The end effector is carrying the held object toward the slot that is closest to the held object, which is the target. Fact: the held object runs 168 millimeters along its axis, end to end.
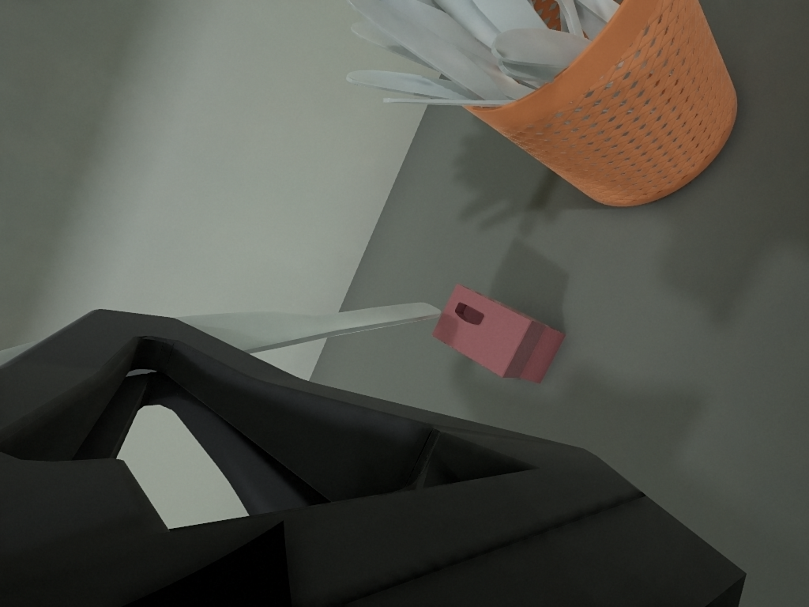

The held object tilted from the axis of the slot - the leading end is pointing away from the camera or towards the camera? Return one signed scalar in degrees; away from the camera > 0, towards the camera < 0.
+10

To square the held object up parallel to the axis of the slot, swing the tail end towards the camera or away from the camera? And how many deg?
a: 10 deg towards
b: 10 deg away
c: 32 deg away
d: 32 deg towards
b

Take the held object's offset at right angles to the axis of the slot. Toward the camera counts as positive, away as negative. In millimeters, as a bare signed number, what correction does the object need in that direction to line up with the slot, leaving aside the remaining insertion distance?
5

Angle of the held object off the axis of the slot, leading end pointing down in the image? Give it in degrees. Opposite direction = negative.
-8

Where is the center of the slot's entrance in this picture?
(468, 314)

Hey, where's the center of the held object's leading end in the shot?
(433, 308)

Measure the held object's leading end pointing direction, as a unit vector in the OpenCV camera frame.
[0.40, -0.04, 0.91]

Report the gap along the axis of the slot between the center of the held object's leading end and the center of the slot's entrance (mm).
30 mm

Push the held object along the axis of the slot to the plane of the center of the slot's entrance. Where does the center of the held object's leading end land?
(459, 316)

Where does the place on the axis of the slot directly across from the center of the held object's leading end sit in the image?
(442, 306)

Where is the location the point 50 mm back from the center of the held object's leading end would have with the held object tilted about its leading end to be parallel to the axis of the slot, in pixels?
(370, 291)
